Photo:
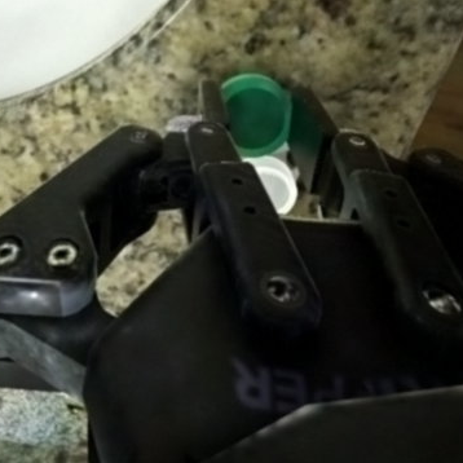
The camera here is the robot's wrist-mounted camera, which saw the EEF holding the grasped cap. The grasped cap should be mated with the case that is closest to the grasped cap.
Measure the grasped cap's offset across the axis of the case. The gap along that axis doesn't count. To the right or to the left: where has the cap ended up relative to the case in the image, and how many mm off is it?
To the left, 7.3 mm
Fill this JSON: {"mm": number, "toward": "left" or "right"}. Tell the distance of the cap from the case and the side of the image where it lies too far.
{"mm": 7.3, "toward": "left"}
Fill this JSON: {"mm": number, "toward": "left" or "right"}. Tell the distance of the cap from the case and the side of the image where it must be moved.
{"mm": 7.3, "toward": "right"}
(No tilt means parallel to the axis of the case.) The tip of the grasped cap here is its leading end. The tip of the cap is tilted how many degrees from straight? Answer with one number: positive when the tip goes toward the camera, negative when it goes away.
-12°
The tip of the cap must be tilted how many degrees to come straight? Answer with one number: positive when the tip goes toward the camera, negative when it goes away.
+12°
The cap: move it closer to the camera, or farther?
Farther
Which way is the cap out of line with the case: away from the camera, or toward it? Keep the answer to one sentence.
It is out of line toward the camera.
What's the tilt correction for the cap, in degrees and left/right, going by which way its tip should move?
6° right
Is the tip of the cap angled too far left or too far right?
Too far left
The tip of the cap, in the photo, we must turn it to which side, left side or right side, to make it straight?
right
